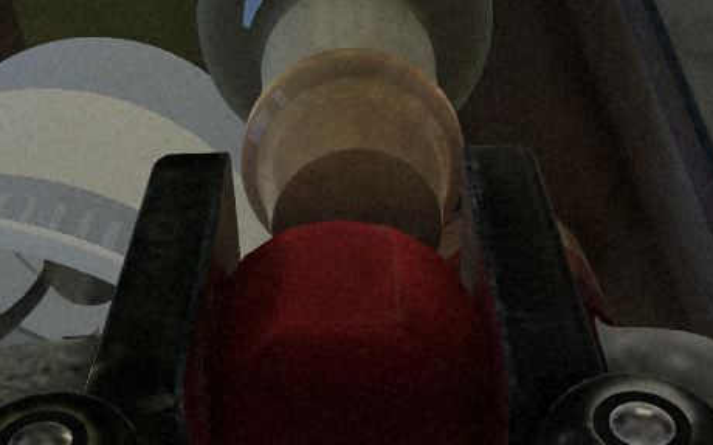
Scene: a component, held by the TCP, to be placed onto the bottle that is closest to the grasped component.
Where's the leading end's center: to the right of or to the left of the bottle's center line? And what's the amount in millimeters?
1.7 mm left
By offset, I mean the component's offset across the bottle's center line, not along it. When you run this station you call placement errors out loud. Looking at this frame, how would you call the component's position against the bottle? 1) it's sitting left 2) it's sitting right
1
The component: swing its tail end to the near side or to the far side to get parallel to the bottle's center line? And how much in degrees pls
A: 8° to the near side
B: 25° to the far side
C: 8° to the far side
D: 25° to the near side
A
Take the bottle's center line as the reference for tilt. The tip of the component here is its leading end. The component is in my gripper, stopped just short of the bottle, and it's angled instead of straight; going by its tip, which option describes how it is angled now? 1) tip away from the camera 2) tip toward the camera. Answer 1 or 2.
2
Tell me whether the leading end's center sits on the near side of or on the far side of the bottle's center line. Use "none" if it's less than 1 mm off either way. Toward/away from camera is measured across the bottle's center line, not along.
far side
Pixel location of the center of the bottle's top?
(356, 228)
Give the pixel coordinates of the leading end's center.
(344, 333)
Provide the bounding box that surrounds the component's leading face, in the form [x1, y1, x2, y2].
[212, 218, 476, 438]
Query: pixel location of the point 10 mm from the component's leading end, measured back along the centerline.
(344, 405)
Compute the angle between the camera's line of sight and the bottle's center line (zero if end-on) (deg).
24
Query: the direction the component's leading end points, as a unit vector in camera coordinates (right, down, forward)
[0.00, -0.41, 0.91]
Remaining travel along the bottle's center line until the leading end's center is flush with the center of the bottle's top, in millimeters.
17.3 mm
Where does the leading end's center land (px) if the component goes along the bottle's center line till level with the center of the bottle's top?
(341, 252)
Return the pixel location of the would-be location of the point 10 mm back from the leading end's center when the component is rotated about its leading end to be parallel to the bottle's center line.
(346, 391)
